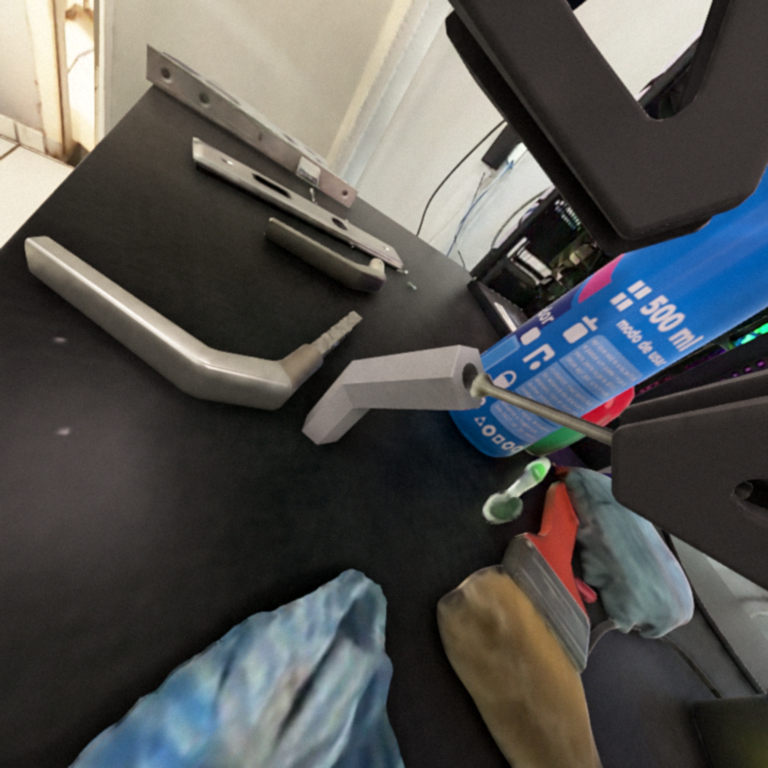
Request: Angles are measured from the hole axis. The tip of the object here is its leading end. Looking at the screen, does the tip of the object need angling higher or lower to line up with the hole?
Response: Lower
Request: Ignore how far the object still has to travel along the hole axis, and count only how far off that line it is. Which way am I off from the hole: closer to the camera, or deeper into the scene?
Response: Closer to the camera.
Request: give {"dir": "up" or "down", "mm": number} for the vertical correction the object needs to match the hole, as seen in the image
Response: {"dir": "up", "mm": 1.8}
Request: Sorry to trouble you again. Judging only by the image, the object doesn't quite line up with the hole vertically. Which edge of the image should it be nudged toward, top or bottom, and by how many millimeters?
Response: Top, 1.8 mm
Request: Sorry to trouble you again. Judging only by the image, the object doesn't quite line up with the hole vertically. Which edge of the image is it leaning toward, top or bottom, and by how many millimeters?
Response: Bottom, 1.8 mm
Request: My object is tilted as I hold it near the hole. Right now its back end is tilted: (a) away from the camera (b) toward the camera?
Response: a
